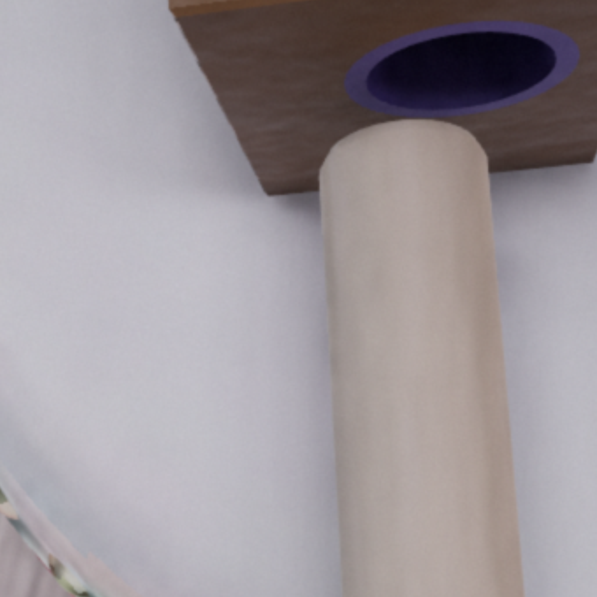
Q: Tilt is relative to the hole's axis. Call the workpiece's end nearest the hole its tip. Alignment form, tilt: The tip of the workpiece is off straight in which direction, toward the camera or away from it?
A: The tip is off straight by 8° away from the camera.

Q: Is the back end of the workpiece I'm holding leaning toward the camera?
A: Yes.

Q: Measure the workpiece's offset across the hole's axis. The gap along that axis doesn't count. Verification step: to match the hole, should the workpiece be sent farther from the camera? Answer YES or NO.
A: NO

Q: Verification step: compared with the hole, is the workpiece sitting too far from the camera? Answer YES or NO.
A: YES

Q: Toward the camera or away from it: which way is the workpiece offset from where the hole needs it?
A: Away

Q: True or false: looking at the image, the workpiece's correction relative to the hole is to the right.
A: True

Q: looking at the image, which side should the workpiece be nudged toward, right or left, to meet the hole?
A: right

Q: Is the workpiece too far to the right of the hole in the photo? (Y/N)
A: N
